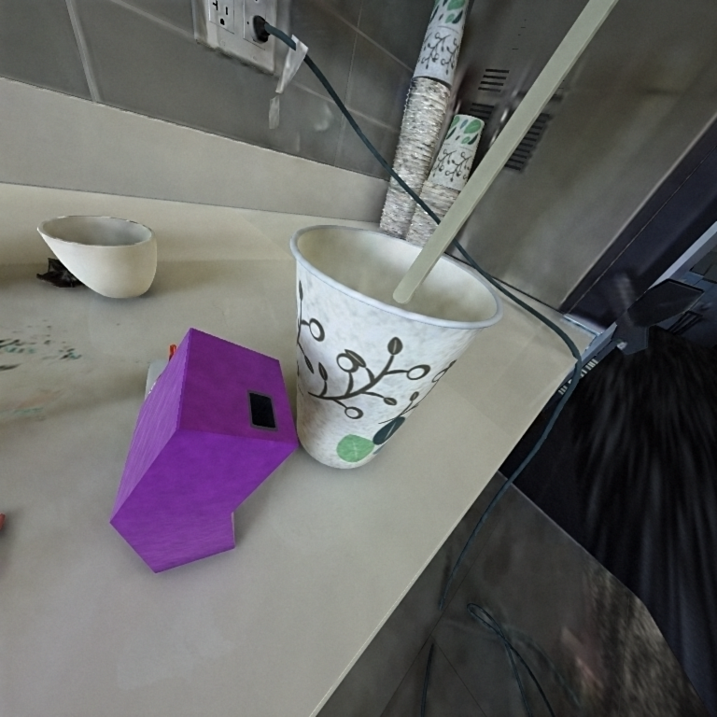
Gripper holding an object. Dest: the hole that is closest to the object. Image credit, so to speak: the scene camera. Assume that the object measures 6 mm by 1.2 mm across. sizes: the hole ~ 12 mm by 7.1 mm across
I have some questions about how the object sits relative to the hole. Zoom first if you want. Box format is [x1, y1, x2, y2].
[220, 180, 590, 550]
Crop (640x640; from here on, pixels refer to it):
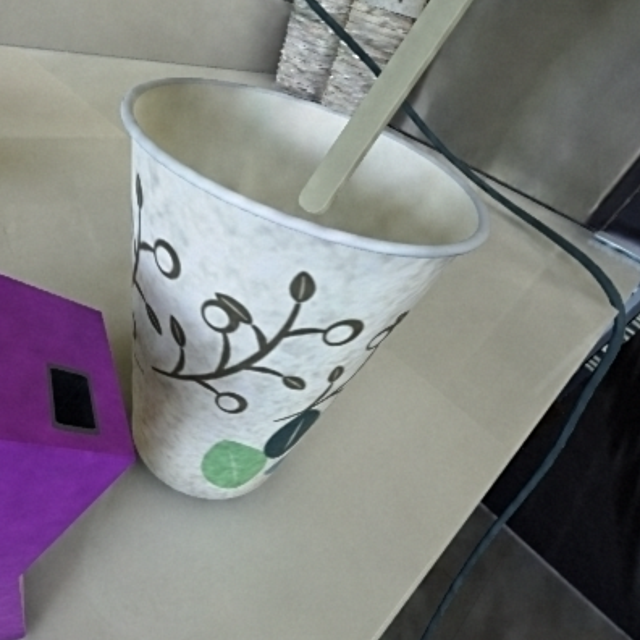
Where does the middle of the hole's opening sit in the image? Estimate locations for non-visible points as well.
(72, 397)
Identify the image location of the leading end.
(307, 210)
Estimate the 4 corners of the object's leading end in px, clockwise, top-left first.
(293, 202), (316, 216), (321, 219), (298, 205)
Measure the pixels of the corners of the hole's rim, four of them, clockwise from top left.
(50, 367), (86, 376), (96, 429), (56, 423)
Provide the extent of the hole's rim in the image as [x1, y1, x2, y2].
[50, 367, 96, 429]
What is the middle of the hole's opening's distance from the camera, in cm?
8.3 cm
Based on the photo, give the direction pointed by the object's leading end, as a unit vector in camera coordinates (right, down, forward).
[-0.55, 0.81, 0.21]
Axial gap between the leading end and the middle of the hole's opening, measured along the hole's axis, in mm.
49 mm
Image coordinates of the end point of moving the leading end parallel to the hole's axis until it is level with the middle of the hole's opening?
(121, 411)
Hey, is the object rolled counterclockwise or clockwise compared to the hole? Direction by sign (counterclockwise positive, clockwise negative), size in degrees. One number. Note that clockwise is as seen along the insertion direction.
1
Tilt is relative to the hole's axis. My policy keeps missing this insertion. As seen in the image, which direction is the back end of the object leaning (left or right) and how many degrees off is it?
Left, 8 degrees
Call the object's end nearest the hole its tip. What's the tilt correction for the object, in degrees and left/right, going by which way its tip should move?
8° left
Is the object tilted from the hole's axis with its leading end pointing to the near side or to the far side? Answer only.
Near side
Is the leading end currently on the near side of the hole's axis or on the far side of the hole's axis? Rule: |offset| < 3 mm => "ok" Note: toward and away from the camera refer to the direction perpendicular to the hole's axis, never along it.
Far side
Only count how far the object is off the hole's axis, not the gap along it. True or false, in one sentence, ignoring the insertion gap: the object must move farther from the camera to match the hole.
False, it must not move farther from the camera.
